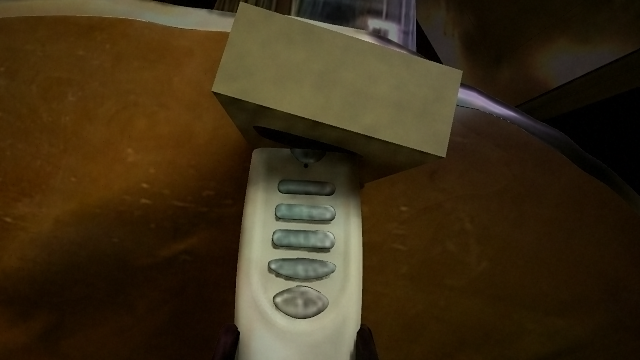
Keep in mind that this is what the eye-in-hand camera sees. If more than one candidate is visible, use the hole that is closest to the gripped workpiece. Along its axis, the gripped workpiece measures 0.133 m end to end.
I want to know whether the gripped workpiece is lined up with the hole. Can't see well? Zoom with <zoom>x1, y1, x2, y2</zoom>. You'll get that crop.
<zoom>60, 20, 400, 360</zoom>
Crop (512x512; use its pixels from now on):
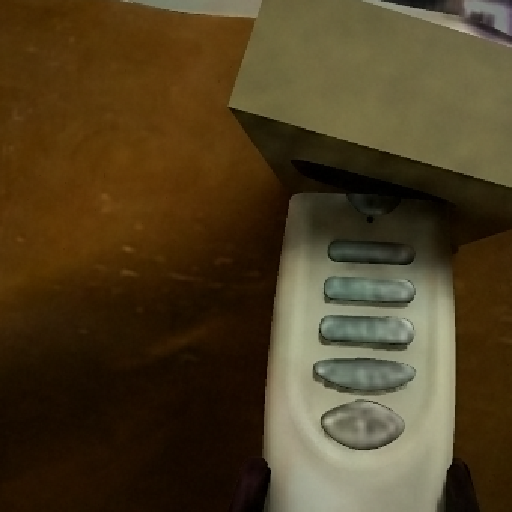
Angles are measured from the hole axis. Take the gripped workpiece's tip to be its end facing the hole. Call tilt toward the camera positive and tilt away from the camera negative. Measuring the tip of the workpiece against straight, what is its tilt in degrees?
-11°
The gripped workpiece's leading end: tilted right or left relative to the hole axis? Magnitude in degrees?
12 degrees left
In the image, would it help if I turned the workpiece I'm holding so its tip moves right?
Yes
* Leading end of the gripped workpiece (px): [369, 205]
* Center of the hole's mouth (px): [373, 188]
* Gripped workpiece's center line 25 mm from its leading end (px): [366, 283]
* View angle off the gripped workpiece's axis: 68 degrees
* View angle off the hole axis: 77 degrees
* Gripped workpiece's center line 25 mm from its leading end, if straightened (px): [348, 282]
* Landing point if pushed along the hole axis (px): [374, 188]
